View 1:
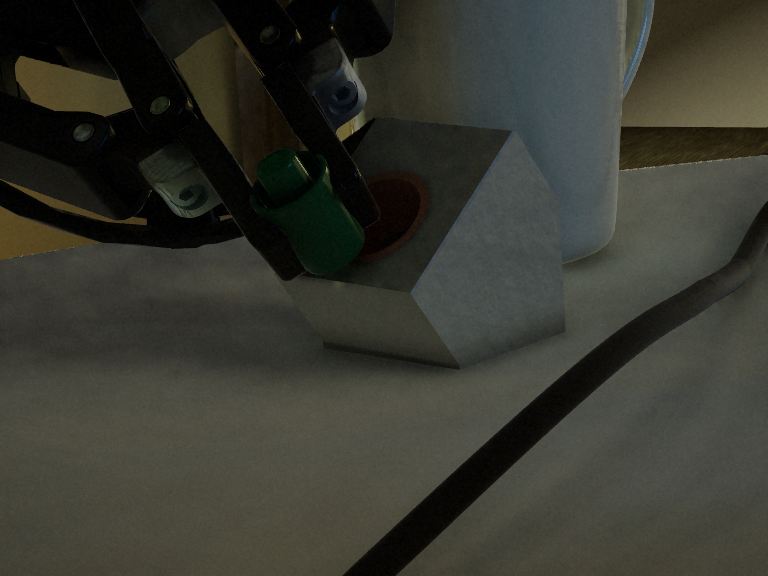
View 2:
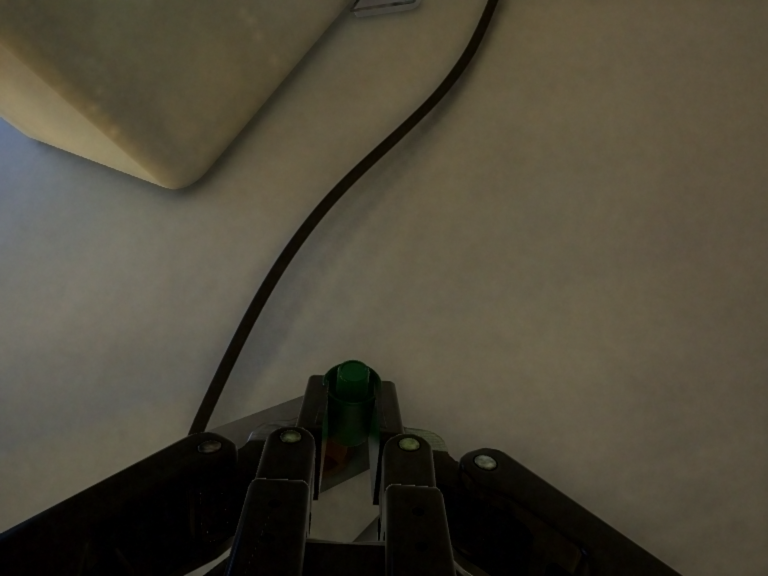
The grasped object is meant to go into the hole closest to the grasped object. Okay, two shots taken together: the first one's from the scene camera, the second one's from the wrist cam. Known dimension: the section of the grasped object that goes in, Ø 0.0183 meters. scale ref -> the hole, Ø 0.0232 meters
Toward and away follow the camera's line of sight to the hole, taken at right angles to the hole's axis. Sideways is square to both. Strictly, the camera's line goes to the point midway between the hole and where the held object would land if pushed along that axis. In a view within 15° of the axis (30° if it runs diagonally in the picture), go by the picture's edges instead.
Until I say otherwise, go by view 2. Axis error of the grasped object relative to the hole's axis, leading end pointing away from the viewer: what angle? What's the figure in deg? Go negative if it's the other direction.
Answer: 4
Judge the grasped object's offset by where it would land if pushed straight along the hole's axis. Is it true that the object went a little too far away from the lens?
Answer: Yes
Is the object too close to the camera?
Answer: No.
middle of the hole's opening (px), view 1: (374, 217)
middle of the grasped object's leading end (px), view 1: (334, 249)
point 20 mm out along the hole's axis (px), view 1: (333, 157)
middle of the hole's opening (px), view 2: (312, 444)
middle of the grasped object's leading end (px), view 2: (348, 428)
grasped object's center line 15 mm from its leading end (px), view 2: (351, 398)
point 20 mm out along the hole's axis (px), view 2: (315, 400)
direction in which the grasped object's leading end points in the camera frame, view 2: [-0.10, 0.81, 0.57]
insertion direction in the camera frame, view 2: [-0.11, 0.85, 0.51]
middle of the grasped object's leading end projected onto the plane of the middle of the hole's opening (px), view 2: (347, 434)
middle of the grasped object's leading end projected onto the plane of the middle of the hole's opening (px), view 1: (340, 258)
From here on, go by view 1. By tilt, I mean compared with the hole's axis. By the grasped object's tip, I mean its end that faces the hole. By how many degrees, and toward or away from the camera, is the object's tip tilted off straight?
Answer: 4 degrees, toward the camera.
